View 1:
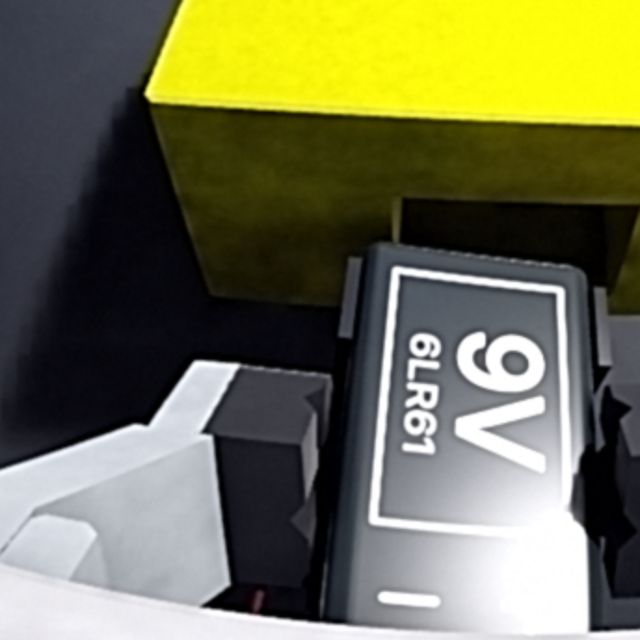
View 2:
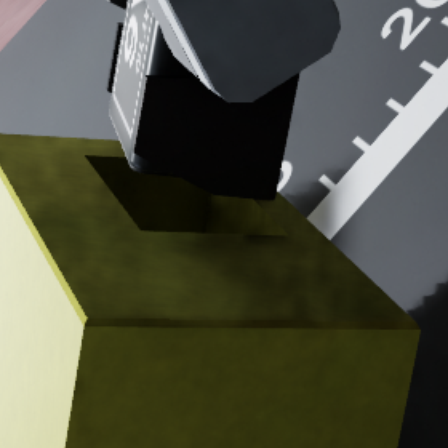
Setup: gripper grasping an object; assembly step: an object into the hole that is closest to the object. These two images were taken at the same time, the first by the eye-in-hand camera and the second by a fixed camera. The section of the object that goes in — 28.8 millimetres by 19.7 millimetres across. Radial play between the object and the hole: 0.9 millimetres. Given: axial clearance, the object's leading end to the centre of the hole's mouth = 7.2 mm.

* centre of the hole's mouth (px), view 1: (510, 252)
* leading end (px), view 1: (464, 286)
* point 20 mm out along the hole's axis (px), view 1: (513, 389)
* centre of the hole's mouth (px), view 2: (181, 193)
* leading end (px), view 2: (185, 158)
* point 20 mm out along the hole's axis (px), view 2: (204, 59)
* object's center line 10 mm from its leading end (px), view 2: (198, 89)
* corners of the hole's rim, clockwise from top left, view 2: (84, 155), (216, 162), (289, 236), (140, 230)
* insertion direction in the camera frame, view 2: [-0.16, 0.97, 0.16]
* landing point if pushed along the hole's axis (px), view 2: (177, 207)
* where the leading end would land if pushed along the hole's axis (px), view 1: (465, 238)
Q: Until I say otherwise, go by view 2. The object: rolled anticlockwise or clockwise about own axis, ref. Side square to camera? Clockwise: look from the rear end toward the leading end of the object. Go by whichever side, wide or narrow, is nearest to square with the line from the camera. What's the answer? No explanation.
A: anticlockwise
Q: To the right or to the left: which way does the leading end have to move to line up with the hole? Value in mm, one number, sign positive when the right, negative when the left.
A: 0
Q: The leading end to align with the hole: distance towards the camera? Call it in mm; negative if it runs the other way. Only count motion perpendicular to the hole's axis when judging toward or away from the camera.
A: -7
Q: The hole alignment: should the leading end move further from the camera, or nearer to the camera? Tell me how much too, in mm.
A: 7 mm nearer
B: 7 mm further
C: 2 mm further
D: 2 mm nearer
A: B
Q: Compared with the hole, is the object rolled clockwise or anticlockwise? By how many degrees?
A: clockwise, 8°
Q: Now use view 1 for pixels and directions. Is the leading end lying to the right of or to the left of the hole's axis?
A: left
